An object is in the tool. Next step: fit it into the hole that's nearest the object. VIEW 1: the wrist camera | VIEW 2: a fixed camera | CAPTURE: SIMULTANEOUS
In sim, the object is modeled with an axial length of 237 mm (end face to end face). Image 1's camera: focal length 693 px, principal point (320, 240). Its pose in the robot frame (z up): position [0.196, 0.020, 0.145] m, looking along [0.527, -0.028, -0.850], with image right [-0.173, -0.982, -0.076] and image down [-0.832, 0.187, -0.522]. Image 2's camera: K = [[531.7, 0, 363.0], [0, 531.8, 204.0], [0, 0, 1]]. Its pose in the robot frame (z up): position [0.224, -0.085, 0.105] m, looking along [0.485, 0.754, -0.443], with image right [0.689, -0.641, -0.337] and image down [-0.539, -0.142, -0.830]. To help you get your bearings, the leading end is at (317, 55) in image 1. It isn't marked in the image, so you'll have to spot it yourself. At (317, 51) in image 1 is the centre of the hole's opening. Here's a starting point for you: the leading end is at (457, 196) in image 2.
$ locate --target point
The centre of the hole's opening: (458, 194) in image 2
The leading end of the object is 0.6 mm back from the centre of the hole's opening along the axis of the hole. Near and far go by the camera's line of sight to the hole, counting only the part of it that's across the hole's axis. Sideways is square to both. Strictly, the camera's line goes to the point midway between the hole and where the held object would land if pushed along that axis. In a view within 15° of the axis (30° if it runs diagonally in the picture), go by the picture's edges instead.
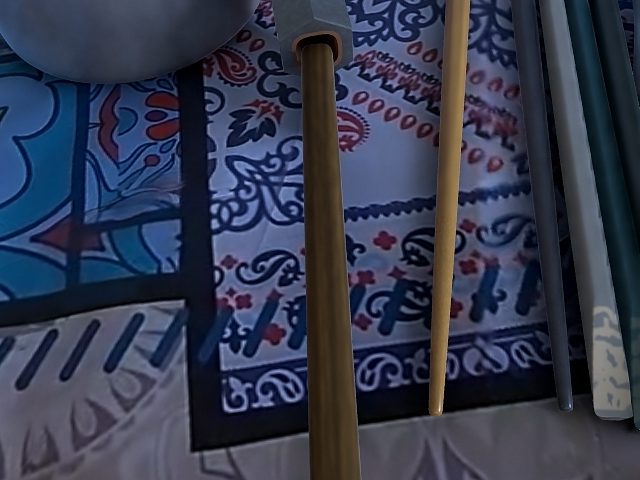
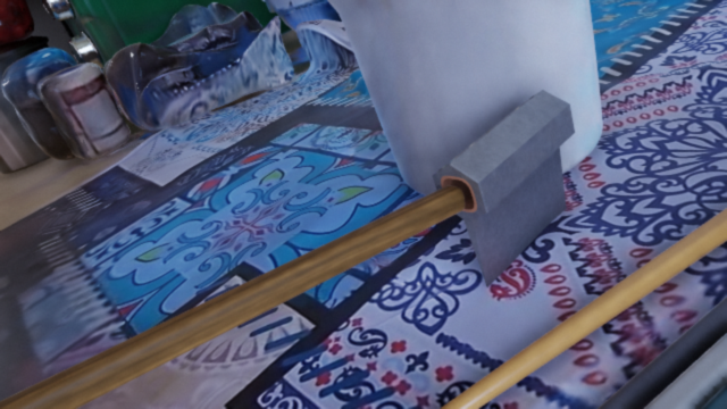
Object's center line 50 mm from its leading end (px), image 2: (297, 276)
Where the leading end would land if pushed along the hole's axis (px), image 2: (458, 195)
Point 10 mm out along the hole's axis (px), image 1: (324, 83)
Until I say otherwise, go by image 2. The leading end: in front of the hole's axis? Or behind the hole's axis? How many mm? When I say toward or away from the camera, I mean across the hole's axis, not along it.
Behind, 0.5 mm
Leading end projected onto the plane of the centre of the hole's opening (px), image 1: (316, 53)
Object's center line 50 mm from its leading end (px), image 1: (324, 217)
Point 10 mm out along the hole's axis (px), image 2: (435, 214)
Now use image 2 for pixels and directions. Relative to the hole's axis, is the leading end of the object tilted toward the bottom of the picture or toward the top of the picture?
Down
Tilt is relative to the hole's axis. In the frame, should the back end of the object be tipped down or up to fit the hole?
down
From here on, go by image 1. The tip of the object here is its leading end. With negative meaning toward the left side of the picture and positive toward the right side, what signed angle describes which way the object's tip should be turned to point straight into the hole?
-5.7°
